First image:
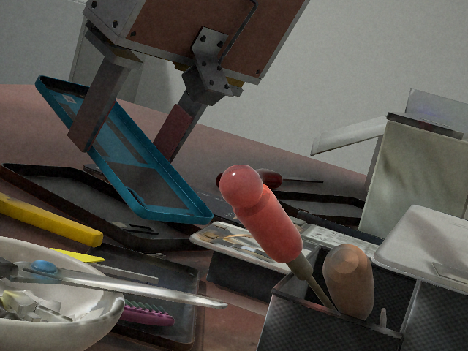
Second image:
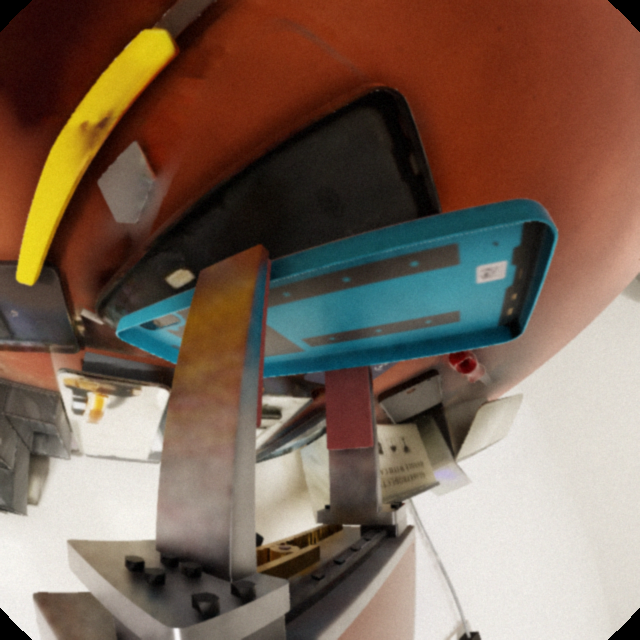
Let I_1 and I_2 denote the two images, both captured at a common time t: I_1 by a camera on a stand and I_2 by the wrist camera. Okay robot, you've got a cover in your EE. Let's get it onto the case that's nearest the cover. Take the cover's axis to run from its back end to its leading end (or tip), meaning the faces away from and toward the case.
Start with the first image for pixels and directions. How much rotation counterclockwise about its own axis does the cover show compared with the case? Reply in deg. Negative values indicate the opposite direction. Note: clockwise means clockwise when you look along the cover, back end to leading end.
-1
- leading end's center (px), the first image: [118, 153]
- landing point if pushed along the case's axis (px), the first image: [107, 195]

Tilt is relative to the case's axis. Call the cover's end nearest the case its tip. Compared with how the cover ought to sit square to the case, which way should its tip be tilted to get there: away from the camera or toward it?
Toward it

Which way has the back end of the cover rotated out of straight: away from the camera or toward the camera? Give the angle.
Toward the camera, 13°
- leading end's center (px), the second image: [307, 319]

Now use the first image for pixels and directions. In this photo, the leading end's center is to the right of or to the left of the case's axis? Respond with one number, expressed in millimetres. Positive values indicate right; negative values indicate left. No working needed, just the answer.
1.6

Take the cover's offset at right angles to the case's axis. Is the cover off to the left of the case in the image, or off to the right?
It's off to the right.

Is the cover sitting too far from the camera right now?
Yes
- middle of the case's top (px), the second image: [262, 261]
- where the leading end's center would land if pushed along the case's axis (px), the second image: [289, 264]

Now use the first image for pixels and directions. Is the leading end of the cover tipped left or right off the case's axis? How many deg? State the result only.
left, 16°
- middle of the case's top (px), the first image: [104, 199]
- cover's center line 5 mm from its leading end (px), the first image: [121, 148]
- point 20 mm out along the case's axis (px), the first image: [111, 173]
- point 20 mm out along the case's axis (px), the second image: [269, 292]
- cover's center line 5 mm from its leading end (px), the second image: [306, 331]

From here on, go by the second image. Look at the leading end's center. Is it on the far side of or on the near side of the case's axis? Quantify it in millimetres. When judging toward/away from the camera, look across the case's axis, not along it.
far side, 5.9 mm

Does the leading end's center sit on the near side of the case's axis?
no
